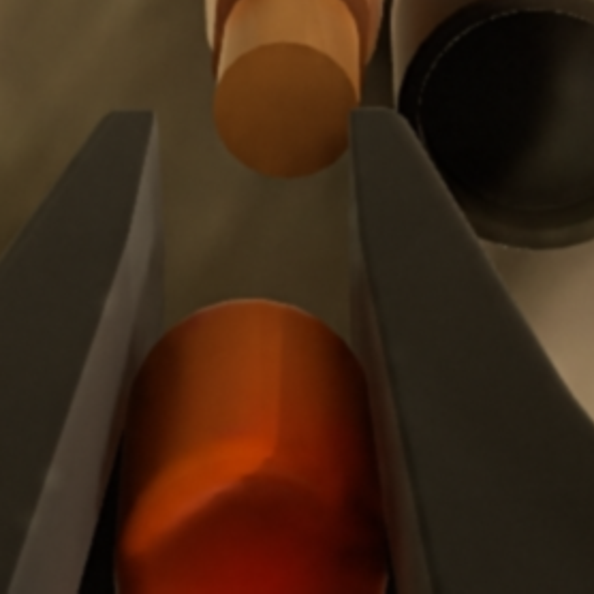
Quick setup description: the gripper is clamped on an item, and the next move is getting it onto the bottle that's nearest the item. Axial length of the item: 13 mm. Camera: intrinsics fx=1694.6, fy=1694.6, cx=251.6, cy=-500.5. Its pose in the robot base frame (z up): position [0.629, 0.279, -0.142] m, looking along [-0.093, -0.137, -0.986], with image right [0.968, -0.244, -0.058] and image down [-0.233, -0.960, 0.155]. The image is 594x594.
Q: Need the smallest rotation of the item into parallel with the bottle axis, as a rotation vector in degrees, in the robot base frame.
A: [6, -5, 0]

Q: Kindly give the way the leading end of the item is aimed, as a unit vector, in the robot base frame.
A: [-0.08, -0.10, -0.99]

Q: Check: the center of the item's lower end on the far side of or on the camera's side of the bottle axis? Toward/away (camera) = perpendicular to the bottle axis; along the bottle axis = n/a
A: far side

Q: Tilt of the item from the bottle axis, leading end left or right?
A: left

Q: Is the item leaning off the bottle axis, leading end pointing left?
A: yes

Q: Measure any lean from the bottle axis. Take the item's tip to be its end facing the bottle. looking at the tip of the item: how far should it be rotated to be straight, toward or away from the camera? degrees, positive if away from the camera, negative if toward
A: -7°

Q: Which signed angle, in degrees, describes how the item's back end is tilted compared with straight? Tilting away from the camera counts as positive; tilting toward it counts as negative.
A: -7°

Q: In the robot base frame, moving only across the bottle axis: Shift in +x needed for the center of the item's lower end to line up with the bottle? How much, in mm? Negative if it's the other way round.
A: 1.9

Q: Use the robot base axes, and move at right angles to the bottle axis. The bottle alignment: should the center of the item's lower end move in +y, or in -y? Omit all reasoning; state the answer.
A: +y
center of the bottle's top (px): (285,110)
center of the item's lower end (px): (250,410)
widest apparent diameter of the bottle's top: 146 px
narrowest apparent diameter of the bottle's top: 135 px
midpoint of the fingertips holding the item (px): (254,187)
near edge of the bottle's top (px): (291,41)
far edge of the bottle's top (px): (280,178)
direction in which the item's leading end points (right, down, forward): [0.00, -0.04, 1.00]
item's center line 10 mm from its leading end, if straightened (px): (237,562)
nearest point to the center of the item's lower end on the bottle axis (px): (268,336)
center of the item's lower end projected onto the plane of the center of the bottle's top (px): (271,170)
